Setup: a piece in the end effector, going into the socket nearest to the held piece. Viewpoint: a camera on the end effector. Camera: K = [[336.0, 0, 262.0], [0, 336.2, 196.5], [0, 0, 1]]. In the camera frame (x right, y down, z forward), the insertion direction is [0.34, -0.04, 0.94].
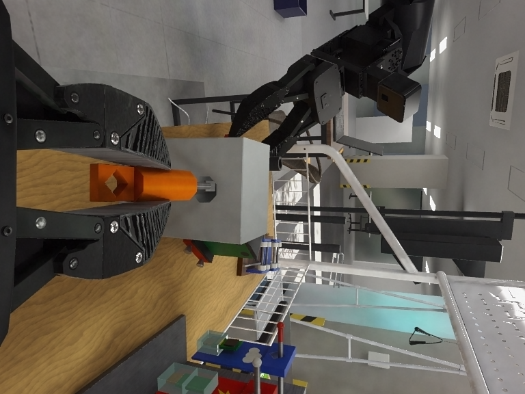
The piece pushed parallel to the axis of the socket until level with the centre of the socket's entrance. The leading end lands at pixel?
(217, 186)

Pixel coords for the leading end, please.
(214, 186)

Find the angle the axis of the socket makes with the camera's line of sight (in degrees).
29.7

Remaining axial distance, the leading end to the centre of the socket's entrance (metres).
0.005 m

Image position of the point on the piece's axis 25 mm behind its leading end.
(195, 185)

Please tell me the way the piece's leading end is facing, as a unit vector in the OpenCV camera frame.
[0.41, -0.01, 0.91]

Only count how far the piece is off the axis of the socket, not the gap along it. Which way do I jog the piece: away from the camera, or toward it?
away

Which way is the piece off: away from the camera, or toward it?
toward

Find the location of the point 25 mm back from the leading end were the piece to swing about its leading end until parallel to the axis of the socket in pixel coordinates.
(197, 186)

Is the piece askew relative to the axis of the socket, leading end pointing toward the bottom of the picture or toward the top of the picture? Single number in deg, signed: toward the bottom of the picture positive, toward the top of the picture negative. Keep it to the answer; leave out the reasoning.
1.7

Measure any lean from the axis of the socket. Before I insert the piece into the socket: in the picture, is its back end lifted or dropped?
Lifted

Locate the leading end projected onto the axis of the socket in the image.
(201, 189)

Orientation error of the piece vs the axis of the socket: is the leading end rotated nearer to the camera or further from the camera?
Nearer

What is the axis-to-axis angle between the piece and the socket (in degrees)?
4.4
